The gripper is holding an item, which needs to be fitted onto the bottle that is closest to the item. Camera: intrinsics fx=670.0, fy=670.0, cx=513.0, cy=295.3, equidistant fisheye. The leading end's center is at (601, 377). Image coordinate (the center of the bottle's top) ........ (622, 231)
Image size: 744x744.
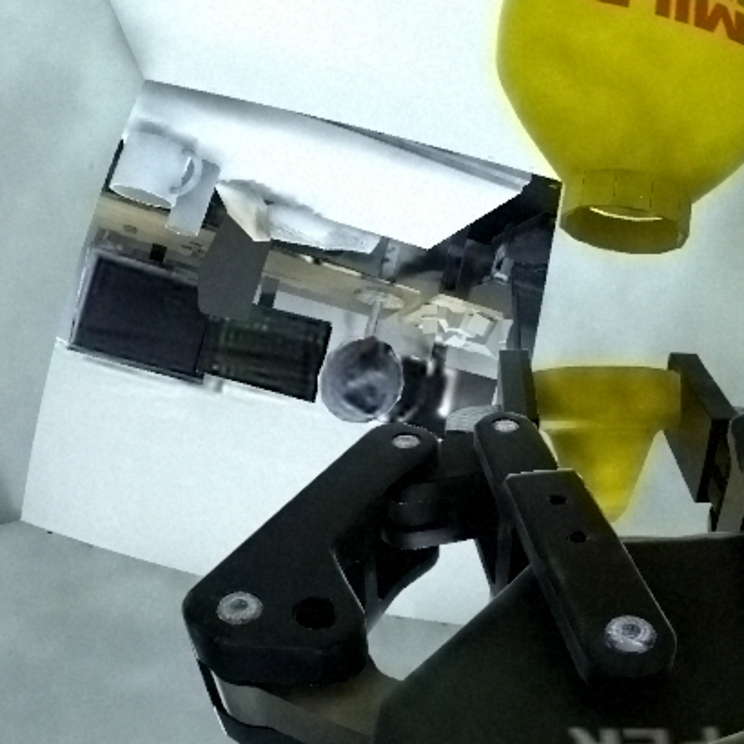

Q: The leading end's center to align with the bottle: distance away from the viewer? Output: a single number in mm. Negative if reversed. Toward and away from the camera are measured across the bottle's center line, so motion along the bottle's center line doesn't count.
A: -6.9
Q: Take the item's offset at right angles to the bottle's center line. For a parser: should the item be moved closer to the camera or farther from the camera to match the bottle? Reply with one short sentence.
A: It should be moved closer to the camera.
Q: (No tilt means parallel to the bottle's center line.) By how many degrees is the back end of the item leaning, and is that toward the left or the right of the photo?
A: 9°, toward the right.
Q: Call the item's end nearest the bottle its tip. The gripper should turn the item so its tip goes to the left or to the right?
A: So the tip goes to the right.
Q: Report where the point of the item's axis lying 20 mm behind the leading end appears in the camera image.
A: (601, 459)
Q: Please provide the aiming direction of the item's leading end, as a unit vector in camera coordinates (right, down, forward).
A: [0.02, -0.97, 0.26]
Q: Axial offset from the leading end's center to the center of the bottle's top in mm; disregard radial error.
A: 35.4 mm
